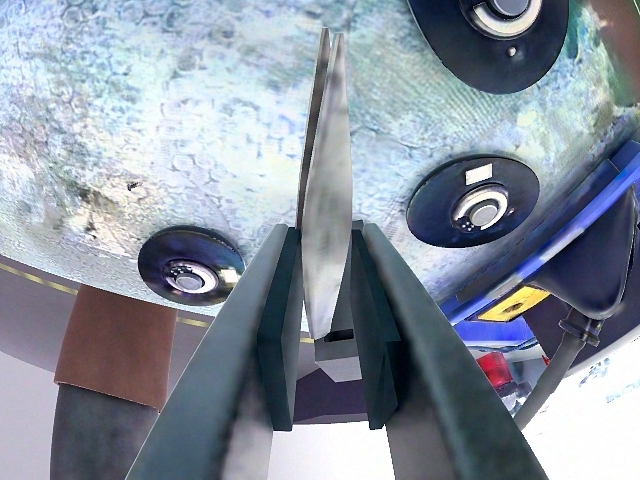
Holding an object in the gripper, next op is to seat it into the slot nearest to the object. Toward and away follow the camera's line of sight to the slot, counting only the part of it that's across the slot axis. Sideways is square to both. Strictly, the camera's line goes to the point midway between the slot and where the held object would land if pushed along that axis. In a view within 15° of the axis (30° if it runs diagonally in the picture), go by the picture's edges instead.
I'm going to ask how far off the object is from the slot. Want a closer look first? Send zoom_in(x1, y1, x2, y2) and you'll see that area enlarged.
zoom_in(250, 270, 390, 410)
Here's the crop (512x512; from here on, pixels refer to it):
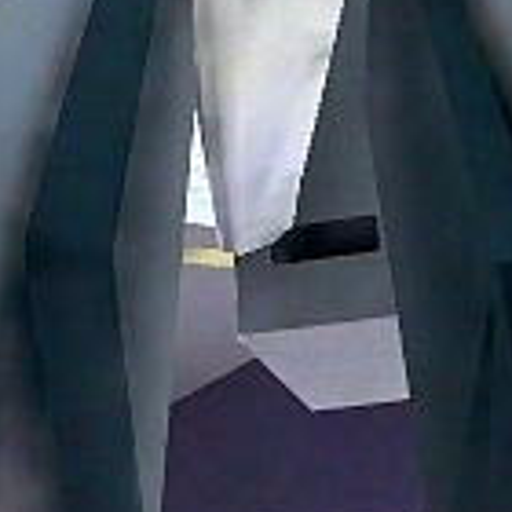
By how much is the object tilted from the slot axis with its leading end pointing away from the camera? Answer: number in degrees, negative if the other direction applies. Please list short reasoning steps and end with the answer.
Leading end at [254, 239]
50 mm back along its center line: [263, 40]
If it were straight, that would be at [119, 45]
The difference has a component of 59.5 px closer to the camera
At about 9.52 px/mm, that's 59.5 / 9.52 = 6.2 mm
Its back end leans asin(6.2 / 50) = 7° that way, so its leading end points farther from the camera
=> 7
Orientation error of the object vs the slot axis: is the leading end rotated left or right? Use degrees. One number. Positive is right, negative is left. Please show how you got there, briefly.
Leading end at [254, 239]
50 mm back along its center line: [263, 40]
If it were straight, that would be at [119, 45]
The difference has a component of 124.8 px right
At about 11.57 px/mm, that's 124.8 / 11.57 = 10.8 mm
Its back end leans asin(10.8 / 50) = 12° that way, so its leading end points left
=> -12
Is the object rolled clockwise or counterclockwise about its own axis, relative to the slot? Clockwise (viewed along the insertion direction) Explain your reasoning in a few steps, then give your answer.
Across its leading end, its midline runs from [227, 250] to [282, 229]
Matched to the slot, that would run from [225, 241] to [284, 238]
So it's rolled about 20° counterclockwise
=> Counterclockwise
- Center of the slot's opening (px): [324, 240]
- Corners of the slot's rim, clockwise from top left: [269, 229], [376, 213], [380, 250], [271, 265]
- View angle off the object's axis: 20°
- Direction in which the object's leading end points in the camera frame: [-0.02, 0.62, 0.78]
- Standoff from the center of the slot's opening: 2.6 mm
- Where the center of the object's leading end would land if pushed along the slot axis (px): [259, 246]
